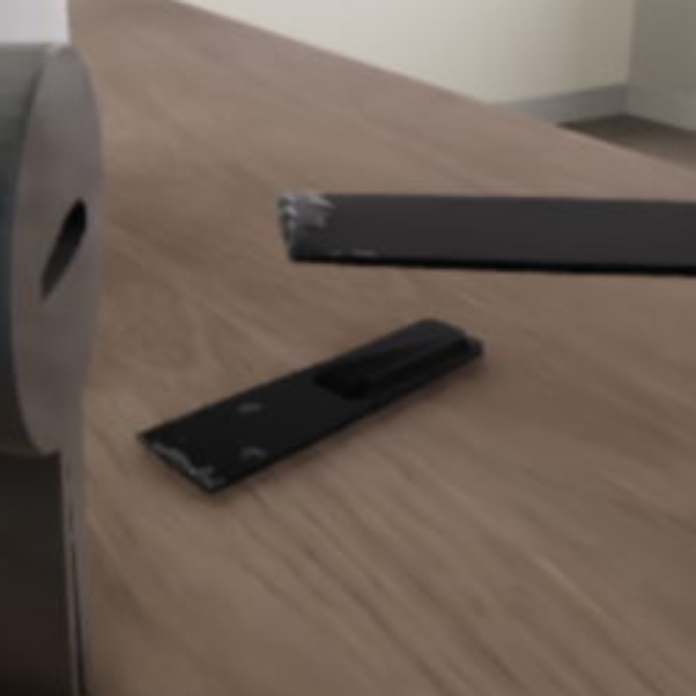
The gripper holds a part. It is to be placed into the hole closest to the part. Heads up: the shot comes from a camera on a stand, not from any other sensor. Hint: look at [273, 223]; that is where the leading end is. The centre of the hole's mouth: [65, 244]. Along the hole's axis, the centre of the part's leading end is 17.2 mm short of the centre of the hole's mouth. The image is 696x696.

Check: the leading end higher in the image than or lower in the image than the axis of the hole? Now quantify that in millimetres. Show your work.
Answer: Leading end at [273, 223], hole at [65, 244]
Gap along the axis ≈ 17.2 mm
Pushed straight in, it lands at [80, 208]
Its miss has a component of 36.9 px up in the image
Scale that way ≈ 10.62 px/mm
Offset = 36.9 / 10.62 = 3.5 mm
Answer: 3.5 mm higher
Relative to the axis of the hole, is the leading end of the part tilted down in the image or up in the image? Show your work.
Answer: Leading end at [273, 223]
20 mm back along its center line: [541, 228]
If it were straight, that would be at [540, 243]
The difference has a component of 14.7 px up in the image
At about 12.38 px/mm, that's 14.7 / 12.38 = 1.2 mm
Its rear end leans asin(1.2 / 20) = 3° that way, so its leading end points down in the image
Answer: down
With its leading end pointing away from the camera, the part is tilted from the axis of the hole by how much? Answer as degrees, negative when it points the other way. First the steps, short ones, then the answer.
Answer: Leading end at [273, 223]
20 mm back along its center line: [541, 228]
If it were straight, that would be at [540, 243]
The difference has a component of 1.2 px closer to the camera
At about 2.19 px/mm, that's 1.2 / 2.19 = 0.5 mm
Its rear end leans asin(0.5 / 20) = 1° that way, so its leading end points farther from the camera
Answer: 1
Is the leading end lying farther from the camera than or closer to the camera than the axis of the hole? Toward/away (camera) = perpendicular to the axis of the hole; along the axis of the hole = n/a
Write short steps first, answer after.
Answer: Leading end at [273, 223], hole at [65, 244]
Gap along the axis ≈ 17.2 mm
Pushed straight in, it lands at [80, 208]
Its miss has a component of 13.5 px farther from the camera
Scale that way ≈ 2.3 px/mm
Offset = 13.5 / 2.3 = 5.9 mm
Answer: farther
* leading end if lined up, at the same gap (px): [268, 263]
